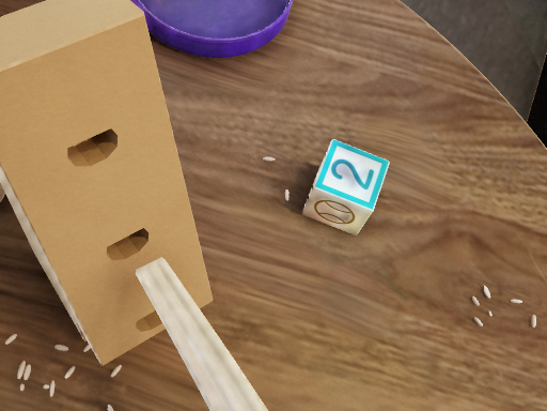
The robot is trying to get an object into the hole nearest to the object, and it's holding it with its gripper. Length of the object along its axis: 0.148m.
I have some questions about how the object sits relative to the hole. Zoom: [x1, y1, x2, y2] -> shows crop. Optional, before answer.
[70, 180, 230, 340]
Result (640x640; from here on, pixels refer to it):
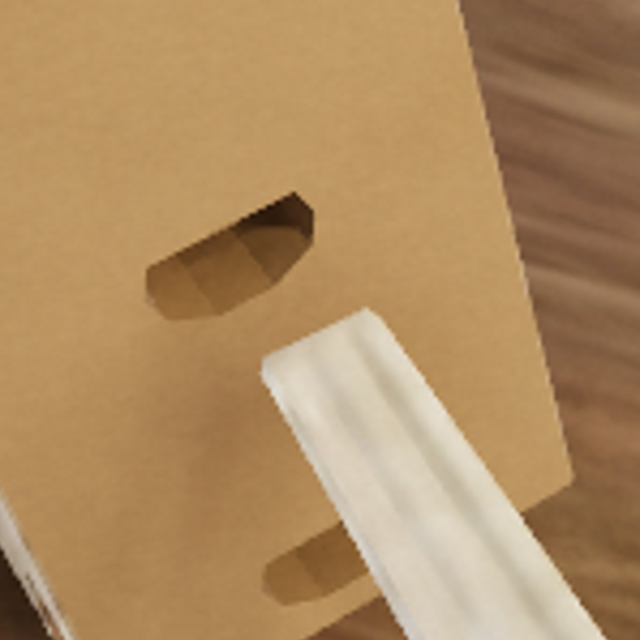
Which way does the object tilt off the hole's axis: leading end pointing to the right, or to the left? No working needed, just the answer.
Right
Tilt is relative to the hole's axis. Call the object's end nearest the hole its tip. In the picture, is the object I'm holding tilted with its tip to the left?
No
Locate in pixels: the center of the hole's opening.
(234, 266)
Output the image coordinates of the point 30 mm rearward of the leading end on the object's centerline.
(491, 618)
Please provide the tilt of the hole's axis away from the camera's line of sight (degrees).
47°
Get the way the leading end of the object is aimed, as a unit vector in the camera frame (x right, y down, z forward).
[-0.52, -0.60, 0.61]
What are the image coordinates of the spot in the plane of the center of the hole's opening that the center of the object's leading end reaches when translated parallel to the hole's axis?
(251, 253)
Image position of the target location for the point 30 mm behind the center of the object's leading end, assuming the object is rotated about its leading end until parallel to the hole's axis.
(510, 601)
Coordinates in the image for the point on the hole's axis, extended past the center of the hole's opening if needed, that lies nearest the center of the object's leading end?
(302, 358)
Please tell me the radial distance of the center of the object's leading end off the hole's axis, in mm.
1.7 mm
